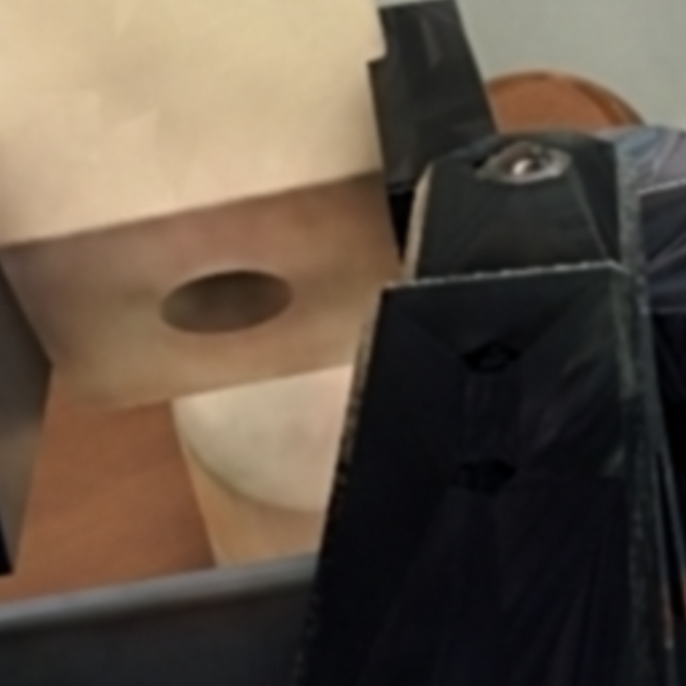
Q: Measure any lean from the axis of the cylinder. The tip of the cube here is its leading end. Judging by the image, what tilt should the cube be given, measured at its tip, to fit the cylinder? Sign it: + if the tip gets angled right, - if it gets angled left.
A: -4°

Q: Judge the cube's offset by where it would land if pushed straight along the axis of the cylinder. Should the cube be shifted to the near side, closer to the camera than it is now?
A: No

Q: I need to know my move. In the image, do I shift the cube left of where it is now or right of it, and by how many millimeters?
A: Right of it, 5 mm

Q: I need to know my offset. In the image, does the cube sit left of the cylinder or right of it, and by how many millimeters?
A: Left of it, 5 mm

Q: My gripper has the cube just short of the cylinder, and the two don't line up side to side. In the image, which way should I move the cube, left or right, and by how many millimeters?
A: Right, 5 mm
